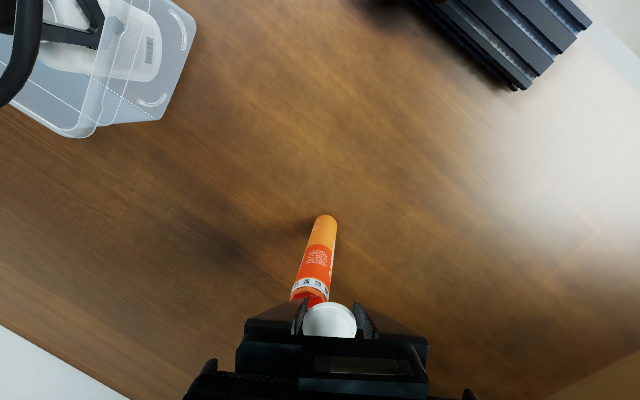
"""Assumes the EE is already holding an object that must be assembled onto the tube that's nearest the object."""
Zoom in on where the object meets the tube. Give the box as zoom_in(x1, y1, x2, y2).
zoom_in(260, 260, 400, 400)
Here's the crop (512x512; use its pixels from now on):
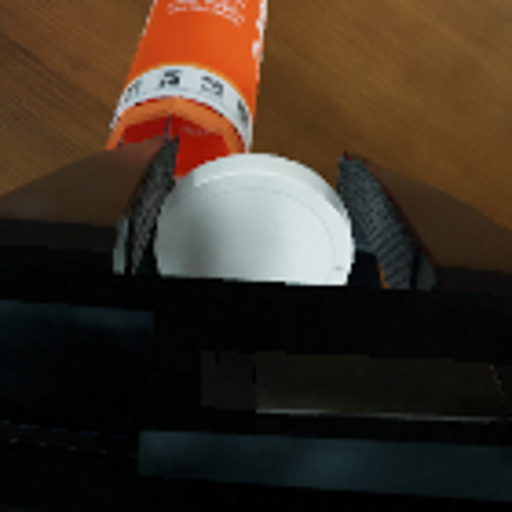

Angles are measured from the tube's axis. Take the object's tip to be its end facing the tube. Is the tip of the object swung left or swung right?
It's swung left.

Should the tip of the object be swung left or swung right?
It should be swung right.

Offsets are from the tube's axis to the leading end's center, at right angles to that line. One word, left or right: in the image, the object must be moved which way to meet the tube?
left

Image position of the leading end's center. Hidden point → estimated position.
x=253, y=232

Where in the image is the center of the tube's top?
x=173, y=169

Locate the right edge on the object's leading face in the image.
x=348, y=245

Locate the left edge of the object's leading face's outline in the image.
x=158, y=219

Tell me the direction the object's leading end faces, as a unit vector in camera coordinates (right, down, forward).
[0.04, -0.29, 0.96]

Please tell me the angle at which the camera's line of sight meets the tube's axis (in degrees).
43.3°

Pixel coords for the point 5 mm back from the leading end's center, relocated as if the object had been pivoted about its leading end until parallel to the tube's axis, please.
x=251, y=255

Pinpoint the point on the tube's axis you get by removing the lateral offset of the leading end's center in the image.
x=163, y=216

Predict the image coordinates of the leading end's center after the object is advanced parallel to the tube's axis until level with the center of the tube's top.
x=258, y=184
